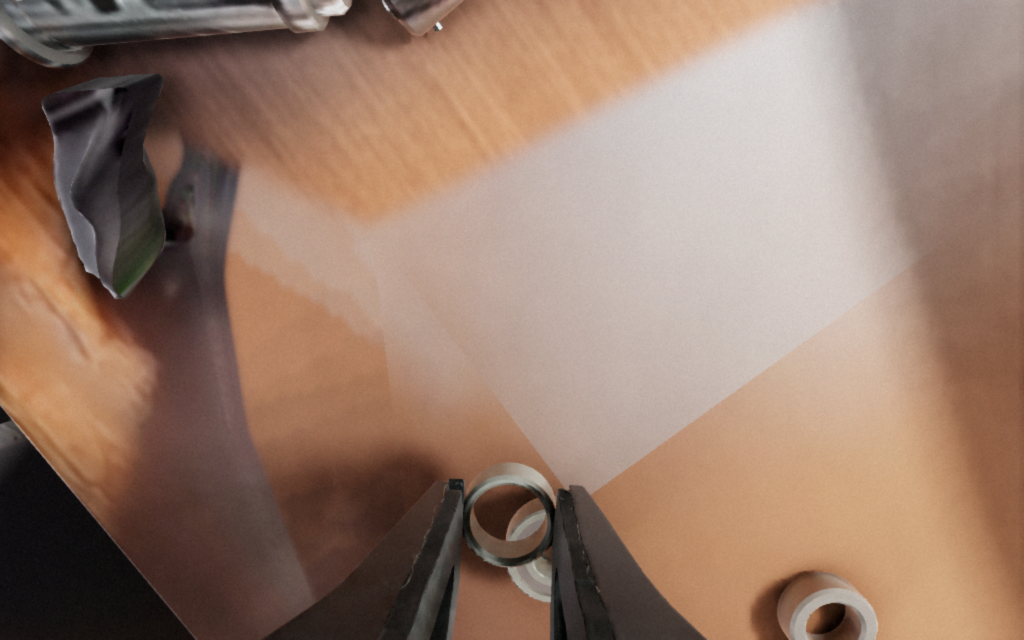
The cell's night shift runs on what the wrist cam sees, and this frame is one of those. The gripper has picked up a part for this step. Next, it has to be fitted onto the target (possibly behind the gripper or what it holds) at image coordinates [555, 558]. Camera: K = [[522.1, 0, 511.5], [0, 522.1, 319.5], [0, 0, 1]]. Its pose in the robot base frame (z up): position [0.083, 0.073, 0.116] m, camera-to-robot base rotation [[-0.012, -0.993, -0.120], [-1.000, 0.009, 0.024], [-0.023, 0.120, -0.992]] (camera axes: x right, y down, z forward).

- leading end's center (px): [510, 505]
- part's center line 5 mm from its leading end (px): [508, 517]
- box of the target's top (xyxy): [504, 510, 605, 604]
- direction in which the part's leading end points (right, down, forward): [0.04, -0.12, 0.99]
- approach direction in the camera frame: [0.02, -0.12, 0.99]
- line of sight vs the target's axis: 32°
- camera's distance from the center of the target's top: 12.3 cm
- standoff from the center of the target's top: 9.3 mm
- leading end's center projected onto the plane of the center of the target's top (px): [511, 484]
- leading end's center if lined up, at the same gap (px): [557, 585]
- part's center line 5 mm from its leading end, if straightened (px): [509, 518]

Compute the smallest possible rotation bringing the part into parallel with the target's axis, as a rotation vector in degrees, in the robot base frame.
[1, 0, 0]

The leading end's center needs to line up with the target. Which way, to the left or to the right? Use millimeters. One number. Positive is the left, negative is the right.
-8.7

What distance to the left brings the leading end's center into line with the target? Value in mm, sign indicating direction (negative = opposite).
-8.7

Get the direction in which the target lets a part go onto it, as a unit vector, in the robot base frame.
[0.00, 0.00, -1.00]

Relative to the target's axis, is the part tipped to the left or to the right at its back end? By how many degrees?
left, 1°

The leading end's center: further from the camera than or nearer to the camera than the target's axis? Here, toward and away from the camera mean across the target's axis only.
nearer

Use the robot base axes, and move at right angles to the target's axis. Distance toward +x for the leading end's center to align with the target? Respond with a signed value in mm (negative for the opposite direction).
-16.5
